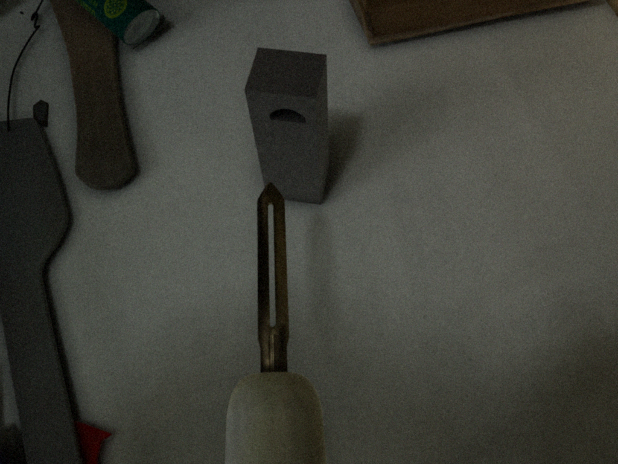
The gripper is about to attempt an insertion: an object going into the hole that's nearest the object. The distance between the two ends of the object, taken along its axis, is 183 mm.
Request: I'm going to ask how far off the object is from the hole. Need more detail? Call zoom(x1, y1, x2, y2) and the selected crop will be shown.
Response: zoom(160, 50, 380, 270)
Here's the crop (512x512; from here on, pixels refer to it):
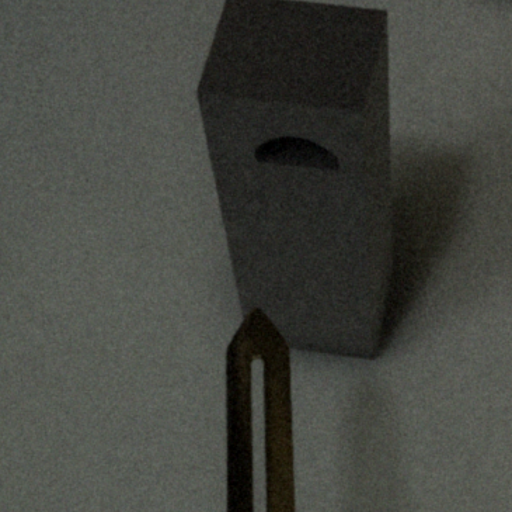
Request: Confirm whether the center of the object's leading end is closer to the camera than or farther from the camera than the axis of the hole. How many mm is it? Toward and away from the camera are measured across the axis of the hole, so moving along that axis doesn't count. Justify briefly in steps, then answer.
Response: Leading end at [256, 308], hole at [295, 151]
Gap along the axis ≈ 31.3 mm
Pushed straight in, it lands at [297, 152]
Its miss has a component of 0.6 px farther from the camera
Scale that way ≈ 3.79 px/mm
Offset = 0.6 / 3.79 = 0.2 mm
Answer: farther, 0.2 mm
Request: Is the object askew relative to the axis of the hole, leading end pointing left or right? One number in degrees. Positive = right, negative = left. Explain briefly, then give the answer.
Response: Leading end at [256, 308]
30 mm back along its center line: [259, 483]
If it were straight, that would be at [211, 479]
The difference has a component of 47.4 px right
At about 6.9 px/mm, that's 47.4 / 6.9 = 6.9 mm
Its back end leans asin(6.9 / 30) = 13° that way, so its leading end points left
Answer: -13
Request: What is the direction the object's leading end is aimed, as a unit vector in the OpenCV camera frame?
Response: [-0.05, -0.89, 0.46]
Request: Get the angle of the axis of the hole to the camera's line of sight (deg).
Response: 52°
